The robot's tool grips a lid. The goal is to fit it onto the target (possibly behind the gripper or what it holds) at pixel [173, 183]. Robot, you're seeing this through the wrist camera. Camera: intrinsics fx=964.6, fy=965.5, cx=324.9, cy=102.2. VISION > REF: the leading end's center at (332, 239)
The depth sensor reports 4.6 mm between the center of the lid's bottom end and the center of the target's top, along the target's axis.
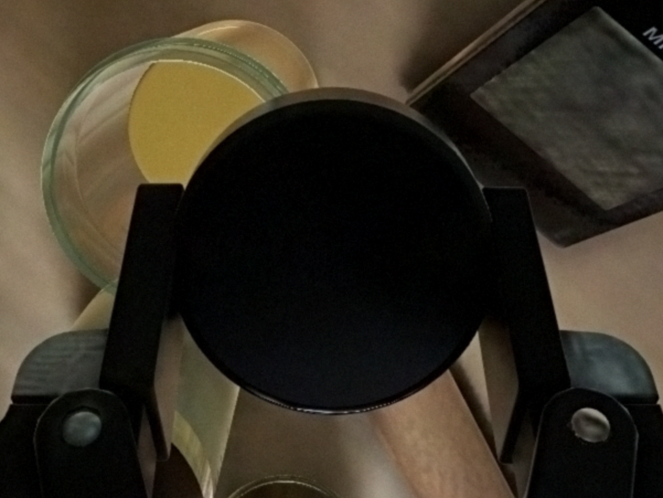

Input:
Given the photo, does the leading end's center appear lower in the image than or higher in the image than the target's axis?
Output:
lower
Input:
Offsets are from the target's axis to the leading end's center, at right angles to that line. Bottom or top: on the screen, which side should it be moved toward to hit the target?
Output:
top
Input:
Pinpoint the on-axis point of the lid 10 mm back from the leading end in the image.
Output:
(332, 257)
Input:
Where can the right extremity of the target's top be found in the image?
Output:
(310, 183)
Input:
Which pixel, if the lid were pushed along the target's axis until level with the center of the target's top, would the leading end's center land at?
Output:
(332, 232)
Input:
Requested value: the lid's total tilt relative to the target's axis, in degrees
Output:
1 degree
